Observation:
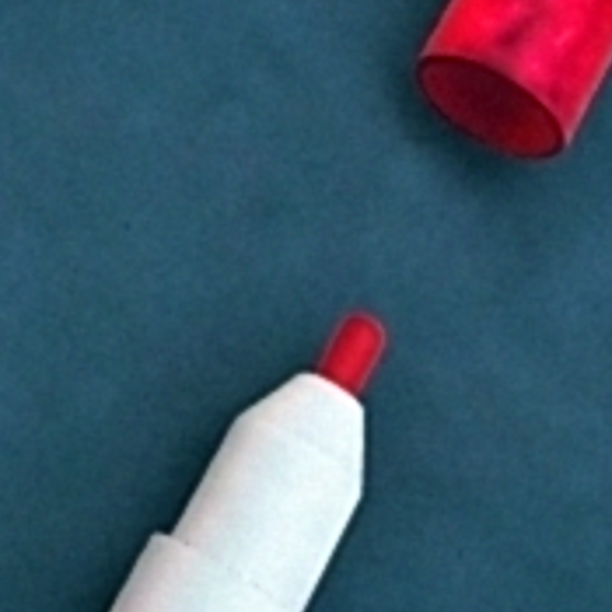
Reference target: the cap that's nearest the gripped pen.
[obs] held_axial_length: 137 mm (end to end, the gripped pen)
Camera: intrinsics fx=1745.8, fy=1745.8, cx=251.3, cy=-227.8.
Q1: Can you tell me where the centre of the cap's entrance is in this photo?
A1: (487, 109)
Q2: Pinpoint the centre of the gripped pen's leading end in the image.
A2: (369, 319)
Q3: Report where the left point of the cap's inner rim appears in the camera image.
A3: (423, 72)
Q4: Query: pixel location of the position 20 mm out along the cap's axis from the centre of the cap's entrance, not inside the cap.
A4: (387, 293)
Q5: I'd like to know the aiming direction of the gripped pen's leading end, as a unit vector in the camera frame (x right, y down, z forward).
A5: [0.49, -0.72, 0.49]
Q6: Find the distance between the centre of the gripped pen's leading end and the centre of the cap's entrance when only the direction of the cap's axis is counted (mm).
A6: 23
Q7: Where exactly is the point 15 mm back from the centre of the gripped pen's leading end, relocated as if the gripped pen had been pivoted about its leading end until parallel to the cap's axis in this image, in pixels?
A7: (283, 477)
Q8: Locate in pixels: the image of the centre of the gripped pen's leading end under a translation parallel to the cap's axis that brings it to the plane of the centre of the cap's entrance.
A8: (486, 106)
